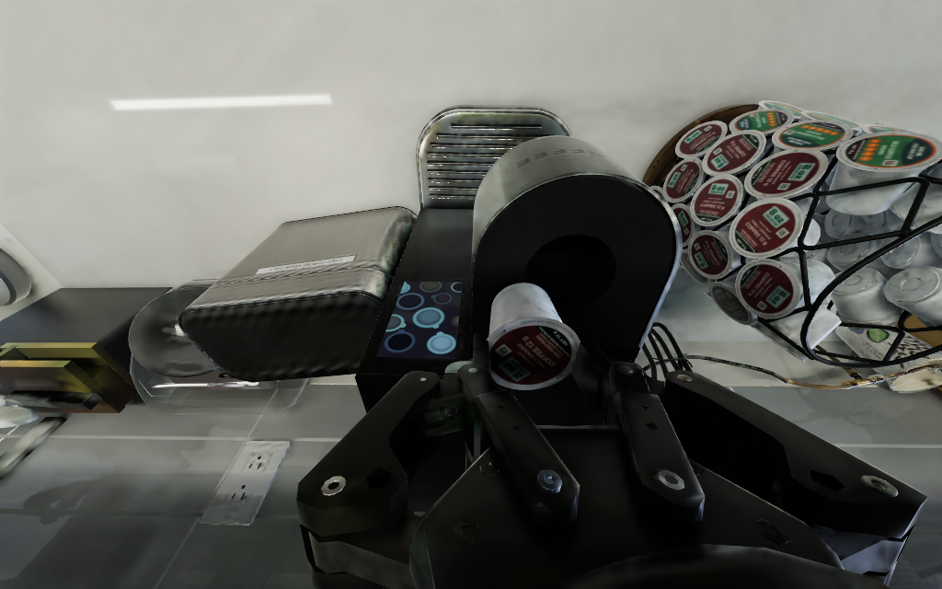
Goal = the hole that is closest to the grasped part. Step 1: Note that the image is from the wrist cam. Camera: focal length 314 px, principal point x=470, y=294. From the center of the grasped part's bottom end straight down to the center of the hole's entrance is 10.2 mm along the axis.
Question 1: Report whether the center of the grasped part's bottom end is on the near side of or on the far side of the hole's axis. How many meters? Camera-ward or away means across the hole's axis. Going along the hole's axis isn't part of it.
Far side, 0.006 m
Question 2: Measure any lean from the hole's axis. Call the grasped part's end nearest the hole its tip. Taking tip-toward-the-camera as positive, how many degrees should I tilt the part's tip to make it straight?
3 degrees
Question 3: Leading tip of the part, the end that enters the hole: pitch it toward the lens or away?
Toward the lens
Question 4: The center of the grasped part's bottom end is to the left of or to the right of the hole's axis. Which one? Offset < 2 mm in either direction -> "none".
Left
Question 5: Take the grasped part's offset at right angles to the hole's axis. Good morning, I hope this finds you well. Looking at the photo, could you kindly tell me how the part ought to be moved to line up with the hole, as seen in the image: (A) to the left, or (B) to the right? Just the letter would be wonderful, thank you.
B
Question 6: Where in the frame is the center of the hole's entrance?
x=569, y=275
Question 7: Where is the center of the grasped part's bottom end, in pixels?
x=520, y=305
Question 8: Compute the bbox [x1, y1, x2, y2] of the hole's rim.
[523, 234, 616, 310]
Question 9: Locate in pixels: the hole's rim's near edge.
x=561, y=236
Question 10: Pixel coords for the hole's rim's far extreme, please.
x=576, y=308
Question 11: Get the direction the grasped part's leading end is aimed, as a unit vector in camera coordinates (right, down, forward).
[0.02, -0.55, 0.84]
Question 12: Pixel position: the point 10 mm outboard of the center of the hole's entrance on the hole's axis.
x=573, y=284
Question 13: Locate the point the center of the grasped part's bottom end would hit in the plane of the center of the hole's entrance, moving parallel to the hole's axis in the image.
x=518, y=296
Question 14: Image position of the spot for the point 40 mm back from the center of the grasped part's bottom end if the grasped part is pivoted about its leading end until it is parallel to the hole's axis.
x=527, y=353
